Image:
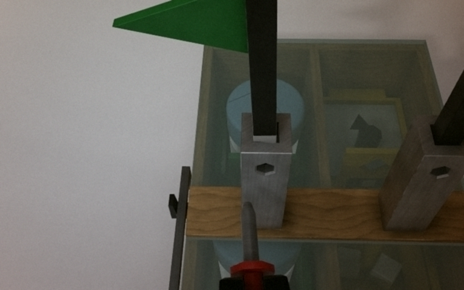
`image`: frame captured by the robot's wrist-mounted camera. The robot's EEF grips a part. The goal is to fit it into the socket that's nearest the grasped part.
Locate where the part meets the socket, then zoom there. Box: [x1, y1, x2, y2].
[190, 140, 320, 270]
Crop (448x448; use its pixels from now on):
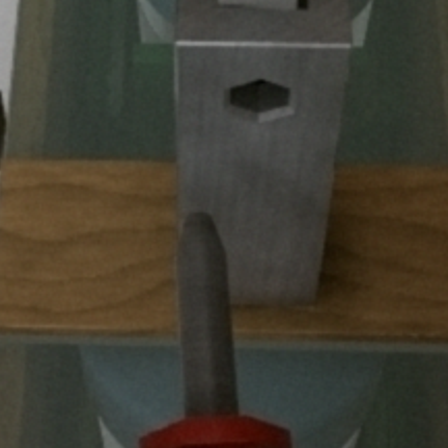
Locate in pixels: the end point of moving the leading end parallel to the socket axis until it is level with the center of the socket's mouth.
[199, 121]
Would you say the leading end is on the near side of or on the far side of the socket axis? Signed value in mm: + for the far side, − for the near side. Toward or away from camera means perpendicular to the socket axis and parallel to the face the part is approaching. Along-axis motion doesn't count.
4.8
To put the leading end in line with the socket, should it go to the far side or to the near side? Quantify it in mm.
4.8 mm to the near side
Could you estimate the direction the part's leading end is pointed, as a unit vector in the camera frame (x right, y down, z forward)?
[-0.05, -0.83, 0.56]
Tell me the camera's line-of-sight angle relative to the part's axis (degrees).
63
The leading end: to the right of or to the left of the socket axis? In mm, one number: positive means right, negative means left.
-7.2
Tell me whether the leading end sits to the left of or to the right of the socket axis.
Left
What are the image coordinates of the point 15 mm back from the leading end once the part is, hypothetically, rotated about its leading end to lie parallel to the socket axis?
[195, 337]
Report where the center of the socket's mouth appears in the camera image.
[259, 100]
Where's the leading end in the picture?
[197, 217]
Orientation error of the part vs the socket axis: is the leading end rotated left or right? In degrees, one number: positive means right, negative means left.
-5
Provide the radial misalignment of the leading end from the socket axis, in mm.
8.6
